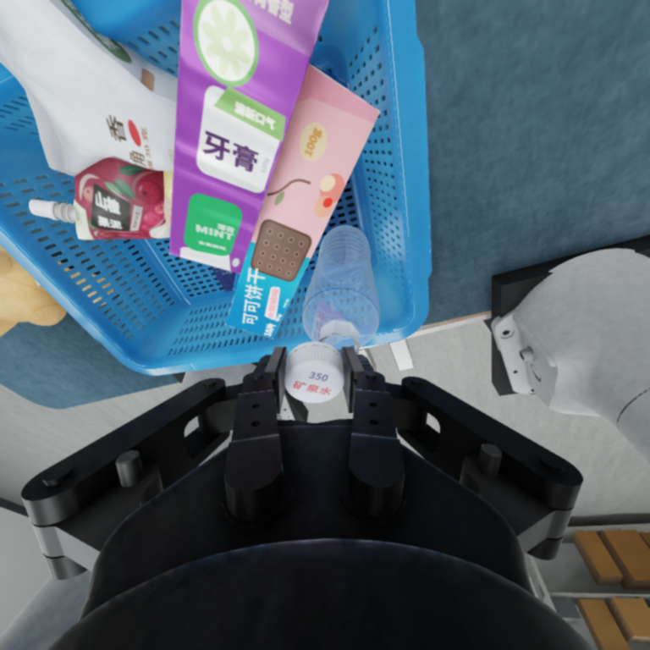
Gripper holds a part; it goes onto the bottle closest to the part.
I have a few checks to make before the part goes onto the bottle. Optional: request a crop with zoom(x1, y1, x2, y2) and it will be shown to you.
zoom(260, 300, 390, 430)
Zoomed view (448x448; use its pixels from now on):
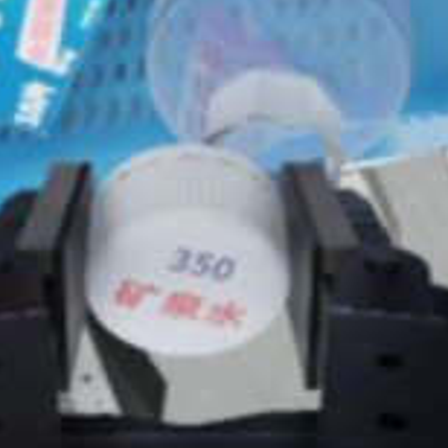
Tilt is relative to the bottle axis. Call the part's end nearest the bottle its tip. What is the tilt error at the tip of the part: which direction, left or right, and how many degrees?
Left, 7.1°
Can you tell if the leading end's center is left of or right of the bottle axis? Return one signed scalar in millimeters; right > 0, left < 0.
-13.7
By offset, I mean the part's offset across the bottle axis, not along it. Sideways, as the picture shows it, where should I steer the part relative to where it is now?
Further right
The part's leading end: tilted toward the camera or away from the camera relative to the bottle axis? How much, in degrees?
Away, 2.4 degrees
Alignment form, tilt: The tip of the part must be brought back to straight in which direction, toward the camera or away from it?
The tip must be brought back 2.4° toward the camera.
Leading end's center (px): (187, 217)
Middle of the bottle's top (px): (270, 171)
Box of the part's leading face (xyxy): [91, 143, 282, 284]
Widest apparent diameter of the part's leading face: 191 px
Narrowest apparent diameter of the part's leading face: 141 px
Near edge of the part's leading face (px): (192, 142)
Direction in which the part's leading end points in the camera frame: [-0.04, -0.57, 0.82]
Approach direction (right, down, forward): [0.08, -0.60, 0.80]
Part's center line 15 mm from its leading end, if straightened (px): (176, 285)
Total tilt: 7.5 degrees
